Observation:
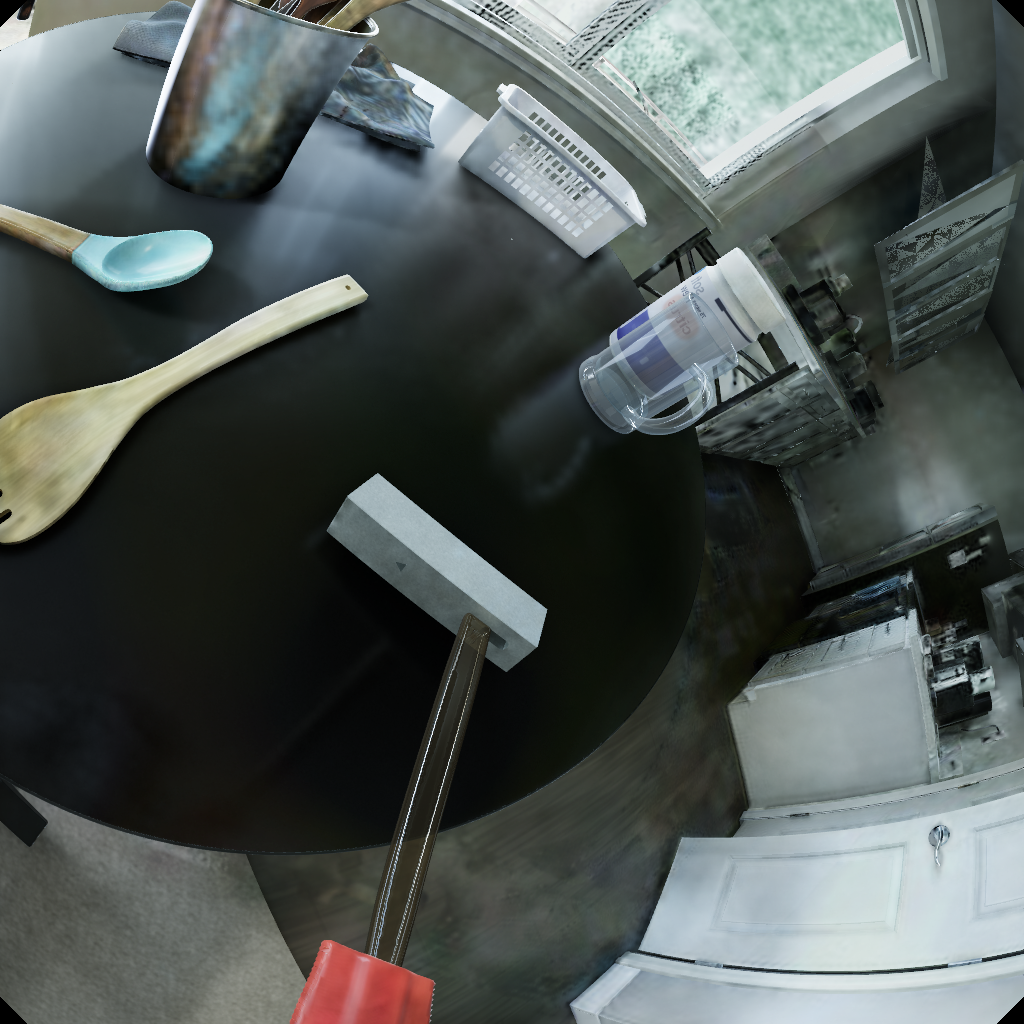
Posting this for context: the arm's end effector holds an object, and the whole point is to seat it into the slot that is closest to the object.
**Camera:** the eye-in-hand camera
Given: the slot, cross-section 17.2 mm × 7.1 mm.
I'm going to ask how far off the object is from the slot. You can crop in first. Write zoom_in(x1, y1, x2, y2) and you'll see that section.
zoom_in(410, 580, 560, 730)
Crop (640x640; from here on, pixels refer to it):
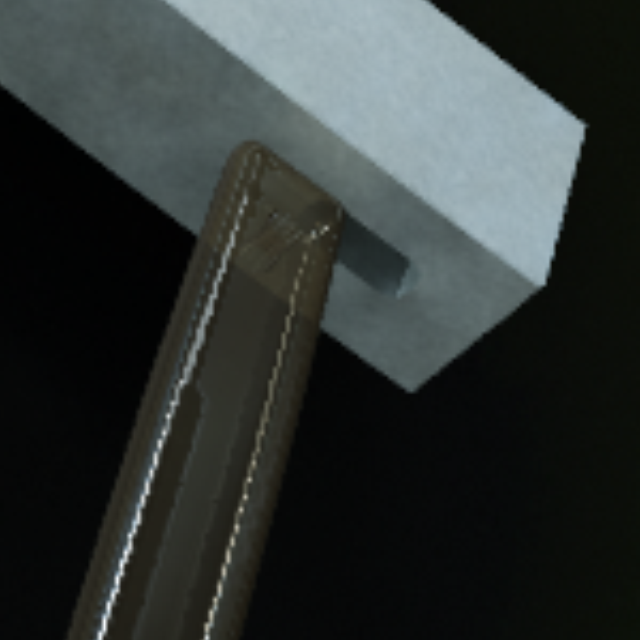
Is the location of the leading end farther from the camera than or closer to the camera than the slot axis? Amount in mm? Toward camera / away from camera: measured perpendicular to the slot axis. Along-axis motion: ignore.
Closer, 8 mm
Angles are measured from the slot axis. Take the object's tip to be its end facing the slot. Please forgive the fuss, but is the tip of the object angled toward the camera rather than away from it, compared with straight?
No
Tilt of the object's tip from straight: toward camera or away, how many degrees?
Away, 6°
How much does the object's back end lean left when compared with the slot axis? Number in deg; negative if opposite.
-5
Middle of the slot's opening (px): (358, 249)
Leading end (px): (288, 180)
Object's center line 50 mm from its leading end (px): (212, 447)
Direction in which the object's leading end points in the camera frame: [0.09, -0.34, 0.94]
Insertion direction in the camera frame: [0.21, -0.40, 0.89]
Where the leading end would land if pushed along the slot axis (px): (292, 170)
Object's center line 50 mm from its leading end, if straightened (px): (157, 466)
